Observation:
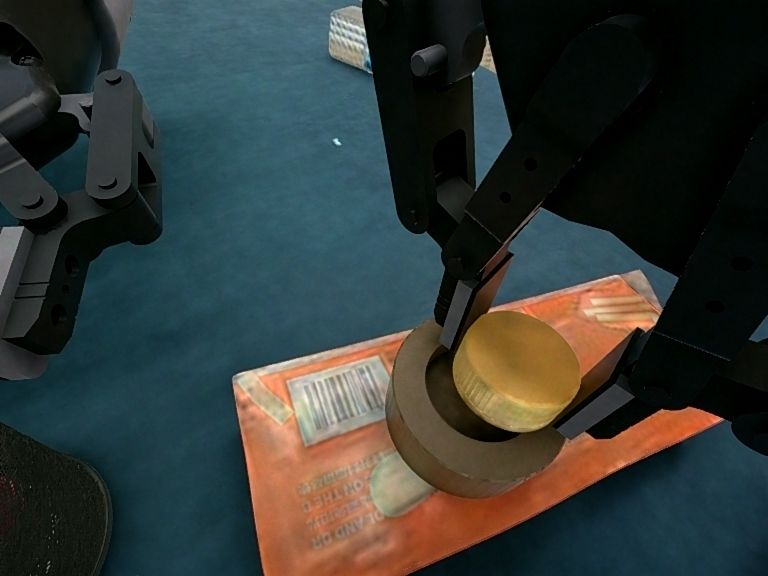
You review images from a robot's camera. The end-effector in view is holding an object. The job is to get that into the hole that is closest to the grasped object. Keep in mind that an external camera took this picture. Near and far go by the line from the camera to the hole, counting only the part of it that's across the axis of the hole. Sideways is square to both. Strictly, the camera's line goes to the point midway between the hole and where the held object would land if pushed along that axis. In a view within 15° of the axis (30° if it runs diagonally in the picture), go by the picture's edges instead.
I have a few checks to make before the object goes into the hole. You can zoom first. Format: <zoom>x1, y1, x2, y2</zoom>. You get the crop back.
<zoom>360, 220, 610, 470</zoom>
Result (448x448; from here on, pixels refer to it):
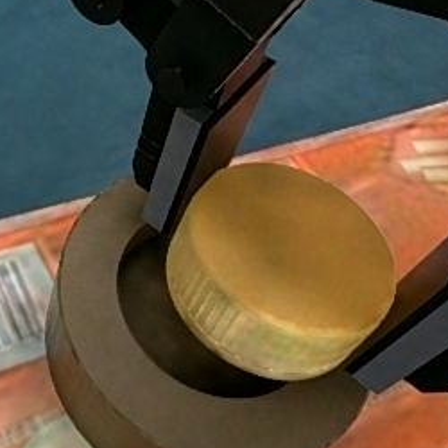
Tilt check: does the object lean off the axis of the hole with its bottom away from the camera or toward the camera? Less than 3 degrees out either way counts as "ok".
Toward
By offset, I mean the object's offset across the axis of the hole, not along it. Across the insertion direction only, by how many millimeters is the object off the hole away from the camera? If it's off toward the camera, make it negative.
+6 mm
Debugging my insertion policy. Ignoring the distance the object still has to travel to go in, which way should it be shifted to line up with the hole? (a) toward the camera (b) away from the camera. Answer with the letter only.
a
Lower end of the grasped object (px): (261, 285)
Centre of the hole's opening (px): (216, 294)
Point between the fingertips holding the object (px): (282, 255)
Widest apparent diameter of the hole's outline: 216 px
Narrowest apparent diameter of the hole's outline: 173 px
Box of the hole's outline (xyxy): [116, 207, 317, 398]
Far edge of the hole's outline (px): (264, 230)
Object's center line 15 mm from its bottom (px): (288, 245)
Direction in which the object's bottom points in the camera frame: [-0.12, 0.69, 0.72]
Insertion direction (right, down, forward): [-0.10, 0.63, 0.77]
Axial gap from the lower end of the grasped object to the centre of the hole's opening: 3 mm
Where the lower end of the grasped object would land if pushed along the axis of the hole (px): (255, 292)
